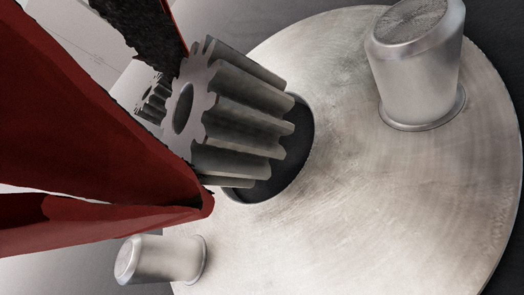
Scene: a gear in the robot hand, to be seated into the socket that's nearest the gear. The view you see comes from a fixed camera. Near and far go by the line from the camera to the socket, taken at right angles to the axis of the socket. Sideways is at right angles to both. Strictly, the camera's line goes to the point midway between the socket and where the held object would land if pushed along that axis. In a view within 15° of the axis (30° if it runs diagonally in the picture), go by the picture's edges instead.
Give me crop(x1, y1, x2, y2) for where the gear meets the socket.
crop(150, 0, 420, 270)
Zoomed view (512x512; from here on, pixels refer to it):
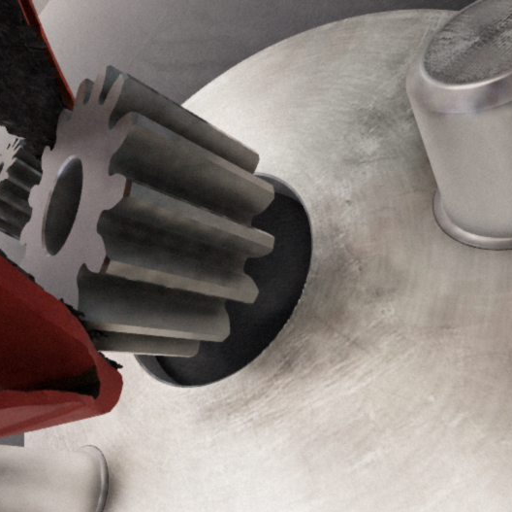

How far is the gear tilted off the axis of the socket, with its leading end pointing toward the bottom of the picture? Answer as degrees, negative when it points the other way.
-15

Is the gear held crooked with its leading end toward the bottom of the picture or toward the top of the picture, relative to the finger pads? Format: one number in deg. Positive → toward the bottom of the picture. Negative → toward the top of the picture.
0

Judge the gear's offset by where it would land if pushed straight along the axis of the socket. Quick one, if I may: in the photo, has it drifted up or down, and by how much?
Up, 2.6 mm

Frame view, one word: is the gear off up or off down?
up

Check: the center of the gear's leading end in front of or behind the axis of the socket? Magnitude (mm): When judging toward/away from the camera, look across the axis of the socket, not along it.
In front, 4.6 mm

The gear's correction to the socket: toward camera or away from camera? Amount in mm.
Away from camera, 4.6 mm.

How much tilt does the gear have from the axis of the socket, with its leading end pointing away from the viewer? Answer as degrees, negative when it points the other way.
-1
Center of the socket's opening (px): [204, 269]
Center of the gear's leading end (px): [191, 245]
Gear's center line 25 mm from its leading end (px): [63, 206]
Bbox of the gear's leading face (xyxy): [134, 139, 276, 357]
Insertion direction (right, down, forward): [0.61, 0.40, 0.69]
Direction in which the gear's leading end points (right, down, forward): [0.74, 0.18, 0.64]
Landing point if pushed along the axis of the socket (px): [222, 268]
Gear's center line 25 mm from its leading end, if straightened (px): [82, 168]
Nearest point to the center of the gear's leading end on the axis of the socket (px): [172, 248]
